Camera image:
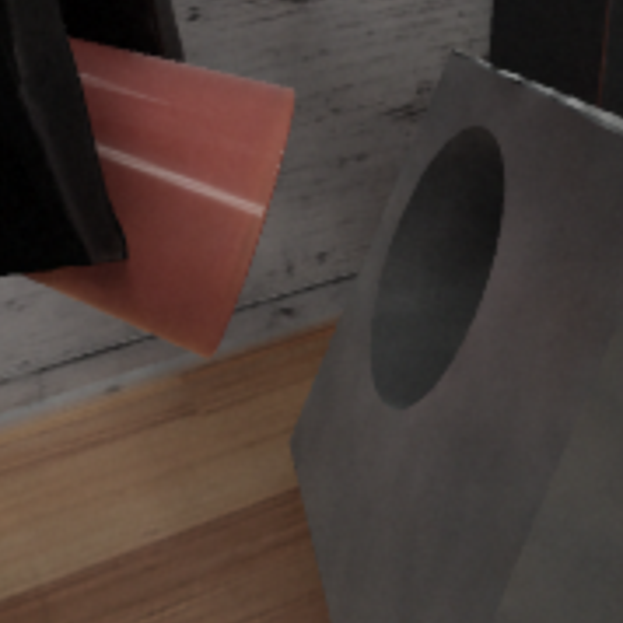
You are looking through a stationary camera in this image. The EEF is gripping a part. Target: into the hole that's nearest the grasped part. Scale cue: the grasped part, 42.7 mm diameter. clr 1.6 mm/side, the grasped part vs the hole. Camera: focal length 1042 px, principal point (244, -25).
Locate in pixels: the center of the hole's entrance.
(432, 261)
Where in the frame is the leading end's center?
(252, 220)
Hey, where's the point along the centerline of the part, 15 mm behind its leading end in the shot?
(161, 189)
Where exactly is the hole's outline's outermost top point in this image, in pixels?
(476, 126)
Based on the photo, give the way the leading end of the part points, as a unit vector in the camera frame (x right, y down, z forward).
[0.95, 0.32, 0.00]
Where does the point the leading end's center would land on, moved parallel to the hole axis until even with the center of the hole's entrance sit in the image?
(424, 286)
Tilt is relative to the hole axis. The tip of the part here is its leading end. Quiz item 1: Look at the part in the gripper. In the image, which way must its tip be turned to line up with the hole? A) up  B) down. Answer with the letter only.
B
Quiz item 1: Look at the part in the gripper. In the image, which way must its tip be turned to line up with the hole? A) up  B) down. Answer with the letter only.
B
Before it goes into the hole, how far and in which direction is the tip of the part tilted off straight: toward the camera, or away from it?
6° toward the camera
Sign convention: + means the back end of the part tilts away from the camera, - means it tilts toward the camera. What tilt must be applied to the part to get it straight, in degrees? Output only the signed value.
-6
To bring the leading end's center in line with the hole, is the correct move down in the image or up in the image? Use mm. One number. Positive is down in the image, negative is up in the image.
-4.0
